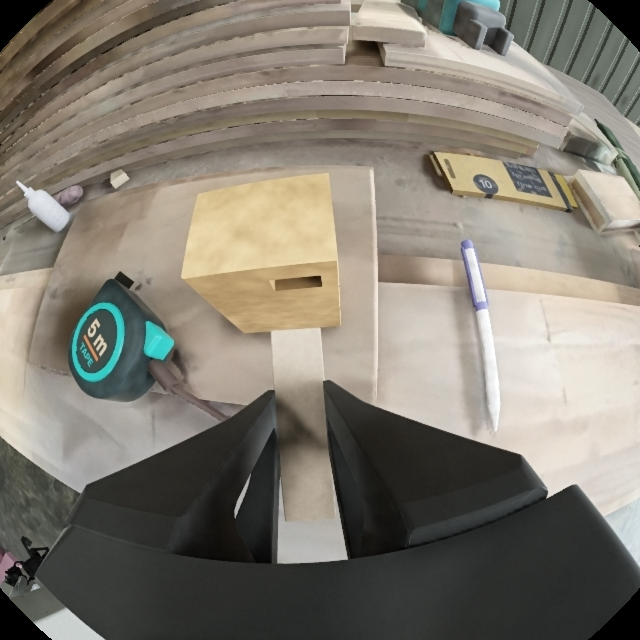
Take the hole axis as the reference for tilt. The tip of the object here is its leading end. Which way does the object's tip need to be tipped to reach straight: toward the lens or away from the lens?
Away from the lens, by 2°.
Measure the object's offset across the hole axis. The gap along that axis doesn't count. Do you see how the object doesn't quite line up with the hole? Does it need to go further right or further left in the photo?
It needs to go further right.
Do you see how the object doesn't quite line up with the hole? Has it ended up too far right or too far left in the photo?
It's ended up too far left.
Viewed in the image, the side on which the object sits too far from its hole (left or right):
Left
